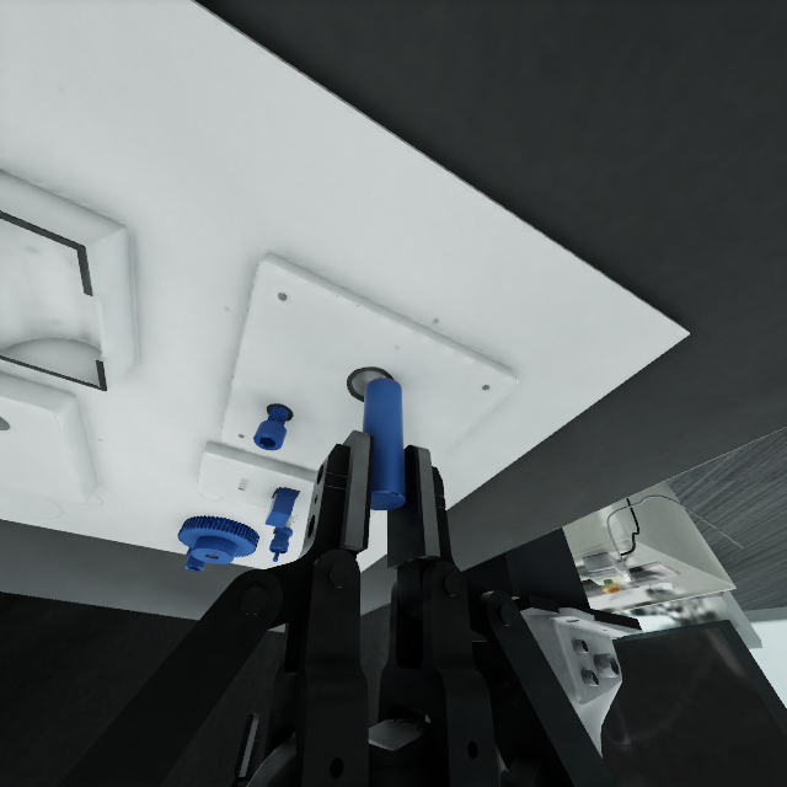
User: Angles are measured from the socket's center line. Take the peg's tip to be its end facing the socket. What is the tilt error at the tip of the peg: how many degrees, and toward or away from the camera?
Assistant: 5.4° toward the camera

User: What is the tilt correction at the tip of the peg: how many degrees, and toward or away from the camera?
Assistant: 5.4° away from the camera

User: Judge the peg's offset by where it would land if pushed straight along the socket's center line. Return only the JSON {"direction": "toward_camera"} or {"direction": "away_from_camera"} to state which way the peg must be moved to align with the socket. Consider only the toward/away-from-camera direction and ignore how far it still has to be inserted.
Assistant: {"direction": "away_from_camera"}

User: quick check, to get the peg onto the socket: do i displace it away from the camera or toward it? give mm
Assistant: away from the camera, 2 mm

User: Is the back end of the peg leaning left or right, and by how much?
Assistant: Right, 2.7°

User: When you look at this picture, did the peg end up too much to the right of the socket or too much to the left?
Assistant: right
